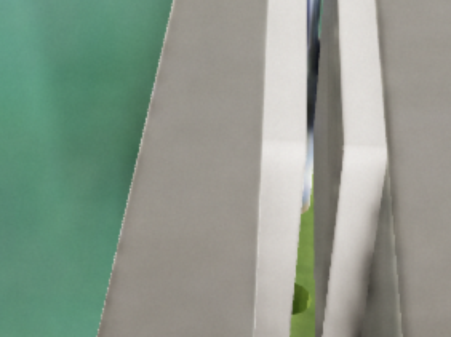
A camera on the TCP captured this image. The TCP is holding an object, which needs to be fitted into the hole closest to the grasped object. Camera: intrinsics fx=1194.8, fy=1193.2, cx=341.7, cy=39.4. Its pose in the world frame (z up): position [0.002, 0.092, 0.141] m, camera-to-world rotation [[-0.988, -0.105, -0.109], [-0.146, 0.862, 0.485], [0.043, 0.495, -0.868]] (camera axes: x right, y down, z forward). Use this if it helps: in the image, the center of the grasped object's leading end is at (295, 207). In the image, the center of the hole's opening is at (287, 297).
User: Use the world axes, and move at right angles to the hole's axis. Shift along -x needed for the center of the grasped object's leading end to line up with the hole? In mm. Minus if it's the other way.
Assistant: 0.6
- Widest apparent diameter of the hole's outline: 48 px
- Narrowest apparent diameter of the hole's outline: 32 px
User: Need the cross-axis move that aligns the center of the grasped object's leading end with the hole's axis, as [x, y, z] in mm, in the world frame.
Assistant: [-0.6, 0.0, 1.9]
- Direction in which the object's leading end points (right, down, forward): [-0.08, 0.85, 0.52]
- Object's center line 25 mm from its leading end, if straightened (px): (326, 8)
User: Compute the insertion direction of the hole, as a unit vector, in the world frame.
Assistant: [0.00, 1.00, 0.00]
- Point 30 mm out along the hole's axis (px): (324, 72)
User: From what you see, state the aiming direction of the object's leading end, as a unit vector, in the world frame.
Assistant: [-0.07, 1.00, -0.04]
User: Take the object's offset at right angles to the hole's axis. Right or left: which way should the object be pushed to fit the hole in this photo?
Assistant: It should be pushed to the right.
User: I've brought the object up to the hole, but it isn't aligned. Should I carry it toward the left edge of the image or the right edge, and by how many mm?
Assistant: The right edge, 0.8 mm
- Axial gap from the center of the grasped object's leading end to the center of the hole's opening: 11.2 mm
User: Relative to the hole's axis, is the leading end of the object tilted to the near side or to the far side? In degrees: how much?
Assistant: Far side, 3 degrees
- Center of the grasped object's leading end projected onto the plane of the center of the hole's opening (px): (282, 286)
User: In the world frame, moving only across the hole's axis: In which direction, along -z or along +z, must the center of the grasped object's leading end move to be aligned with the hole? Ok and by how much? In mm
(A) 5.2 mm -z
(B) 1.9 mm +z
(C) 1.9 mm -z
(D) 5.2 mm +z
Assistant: B
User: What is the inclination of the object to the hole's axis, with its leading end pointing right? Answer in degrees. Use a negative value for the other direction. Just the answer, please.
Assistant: 4
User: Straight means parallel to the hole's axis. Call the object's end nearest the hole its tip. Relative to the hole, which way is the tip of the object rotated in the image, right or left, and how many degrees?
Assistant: Right, 4 degrees
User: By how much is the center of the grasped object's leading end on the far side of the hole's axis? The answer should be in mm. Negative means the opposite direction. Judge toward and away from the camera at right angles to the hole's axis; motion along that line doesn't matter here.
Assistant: 1.8
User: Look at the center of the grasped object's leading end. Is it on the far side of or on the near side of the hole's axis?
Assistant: Far side
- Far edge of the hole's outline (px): (290, 281)
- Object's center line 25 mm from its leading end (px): (309, 11)
